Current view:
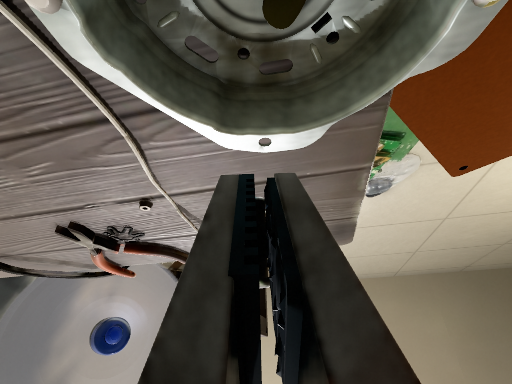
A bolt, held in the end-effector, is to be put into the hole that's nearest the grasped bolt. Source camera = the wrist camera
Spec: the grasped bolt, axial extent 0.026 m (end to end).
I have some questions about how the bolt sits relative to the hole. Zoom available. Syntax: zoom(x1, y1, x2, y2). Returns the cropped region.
zoom(160, 80, 410, 330)
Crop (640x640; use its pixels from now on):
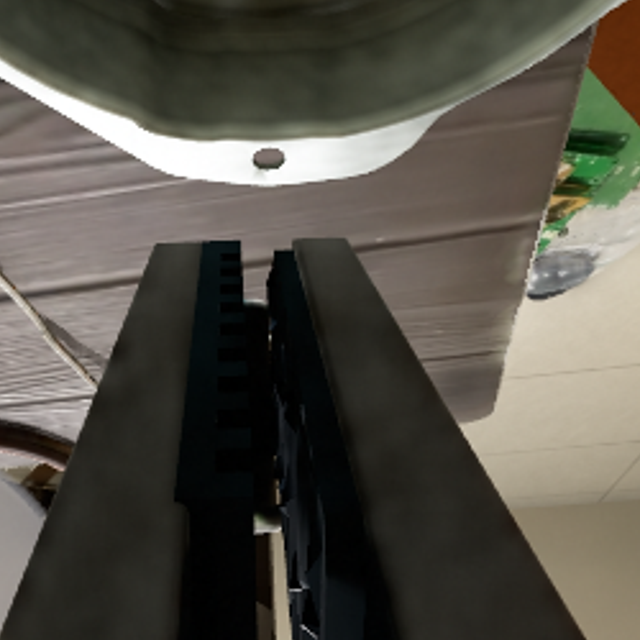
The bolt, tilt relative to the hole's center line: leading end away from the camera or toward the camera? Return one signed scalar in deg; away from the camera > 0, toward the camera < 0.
-15
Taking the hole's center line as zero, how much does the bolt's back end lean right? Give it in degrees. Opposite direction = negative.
0
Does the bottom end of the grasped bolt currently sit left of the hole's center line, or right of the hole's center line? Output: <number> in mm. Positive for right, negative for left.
-3.1
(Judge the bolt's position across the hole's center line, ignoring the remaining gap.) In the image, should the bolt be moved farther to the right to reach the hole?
Yes
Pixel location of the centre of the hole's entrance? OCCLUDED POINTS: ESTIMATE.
(268, 159)
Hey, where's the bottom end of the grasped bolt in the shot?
(251, 302)
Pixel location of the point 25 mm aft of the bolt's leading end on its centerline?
(259, 521)
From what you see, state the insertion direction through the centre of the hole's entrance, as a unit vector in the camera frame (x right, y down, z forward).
[-0.03, -0.85, 0.52]
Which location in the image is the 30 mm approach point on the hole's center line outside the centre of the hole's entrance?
(280, 358)
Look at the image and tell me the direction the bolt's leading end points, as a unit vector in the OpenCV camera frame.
[-0.03, -0.96, 0.28]
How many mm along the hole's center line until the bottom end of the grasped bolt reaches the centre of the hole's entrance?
22.2 mm
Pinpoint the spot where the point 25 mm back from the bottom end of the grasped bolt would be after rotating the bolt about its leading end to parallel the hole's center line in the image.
(258, 515)
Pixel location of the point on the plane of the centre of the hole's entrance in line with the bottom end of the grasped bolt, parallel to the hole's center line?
(246, 162)
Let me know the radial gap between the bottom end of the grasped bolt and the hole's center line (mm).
3.2 mm
